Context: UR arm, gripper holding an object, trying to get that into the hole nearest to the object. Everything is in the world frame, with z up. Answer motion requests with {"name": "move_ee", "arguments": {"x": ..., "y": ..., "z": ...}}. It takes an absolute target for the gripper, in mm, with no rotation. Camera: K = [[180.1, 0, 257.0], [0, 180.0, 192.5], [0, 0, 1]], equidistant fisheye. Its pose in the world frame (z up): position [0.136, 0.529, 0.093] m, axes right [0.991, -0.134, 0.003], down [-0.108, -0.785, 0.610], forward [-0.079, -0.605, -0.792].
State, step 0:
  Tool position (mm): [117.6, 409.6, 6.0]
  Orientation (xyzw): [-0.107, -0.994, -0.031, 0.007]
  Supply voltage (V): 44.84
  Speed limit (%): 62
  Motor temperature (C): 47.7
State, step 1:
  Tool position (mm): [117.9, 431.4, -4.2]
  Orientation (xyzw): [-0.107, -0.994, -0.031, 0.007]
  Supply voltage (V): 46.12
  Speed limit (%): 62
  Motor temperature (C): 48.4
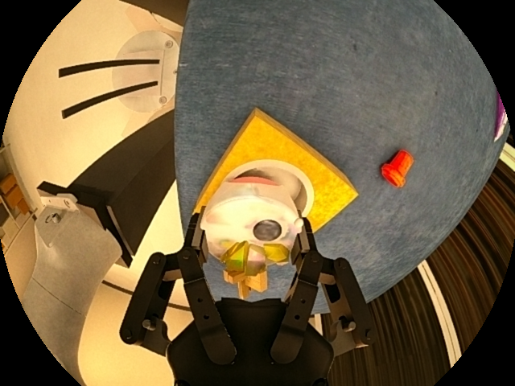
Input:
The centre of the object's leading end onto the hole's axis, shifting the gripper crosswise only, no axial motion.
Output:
{"name": "move_ee", "arguments": {"x": 130.4, "y": 428.8, "z": -4.2}}

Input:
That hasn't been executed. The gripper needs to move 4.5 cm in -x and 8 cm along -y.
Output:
{"name": "move_ee", "arguments": {"x": 72.9, "y": 351.4, "z": -4.2}}

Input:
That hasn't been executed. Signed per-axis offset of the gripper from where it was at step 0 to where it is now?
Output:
[0.3, 21.8, -10.2]
